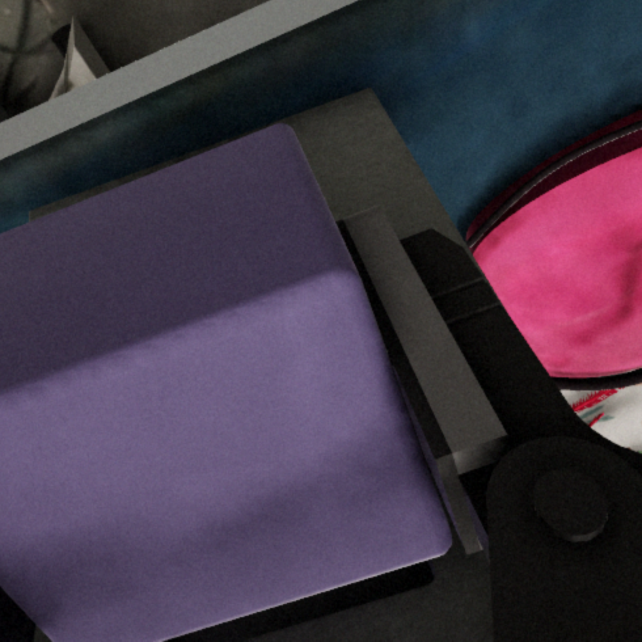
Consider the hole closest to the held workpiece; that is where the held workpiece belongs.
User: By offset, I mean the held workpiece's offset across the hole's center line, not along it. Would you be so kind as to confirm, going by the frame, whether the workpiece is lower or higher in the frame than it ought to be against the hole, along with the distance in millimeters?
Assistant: Lower, 4 mm
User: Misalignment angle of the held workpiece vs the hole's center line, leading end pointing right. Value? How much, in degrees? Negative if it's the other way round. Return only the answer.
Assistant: 6.5
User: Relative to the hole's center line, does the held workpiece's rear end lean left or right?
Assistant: Left
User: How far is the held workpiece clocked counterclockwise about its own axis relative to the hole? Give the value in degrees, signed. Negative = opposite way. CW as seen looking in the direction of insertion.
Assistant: -0.9
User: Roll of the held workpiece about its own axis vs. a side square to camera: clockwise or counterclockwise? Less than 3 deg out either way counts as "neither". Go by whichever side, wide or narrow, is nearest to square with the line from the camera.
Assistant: Clockwise
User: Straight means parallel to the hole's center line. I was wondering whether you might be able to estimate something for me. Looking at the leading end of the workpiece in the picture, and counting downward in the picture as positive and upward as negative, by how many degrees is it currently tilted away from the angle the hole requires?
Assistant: +19.7°
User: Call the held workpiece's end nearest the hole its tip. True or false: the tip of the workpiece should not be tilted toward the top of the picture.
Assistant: False
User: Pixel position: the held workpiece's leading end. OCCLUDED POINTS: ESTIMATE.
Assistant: [246, 474]
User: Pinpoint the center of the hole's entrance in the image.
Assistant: [239, 481]
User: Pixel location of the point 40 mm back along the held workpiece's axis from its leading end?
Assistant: [139, 283]
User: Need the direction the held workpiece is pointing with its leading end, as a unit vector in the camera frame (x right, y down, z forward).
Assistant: [0.37, 0.82, 0.44]
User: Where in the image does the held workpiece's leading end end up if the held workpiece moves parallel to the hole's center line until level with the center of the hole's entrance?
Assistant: [270, 504]
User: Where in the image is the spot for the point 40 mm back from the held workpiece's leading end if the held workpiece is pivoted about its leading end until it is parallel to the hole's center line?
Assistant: [154, 360]
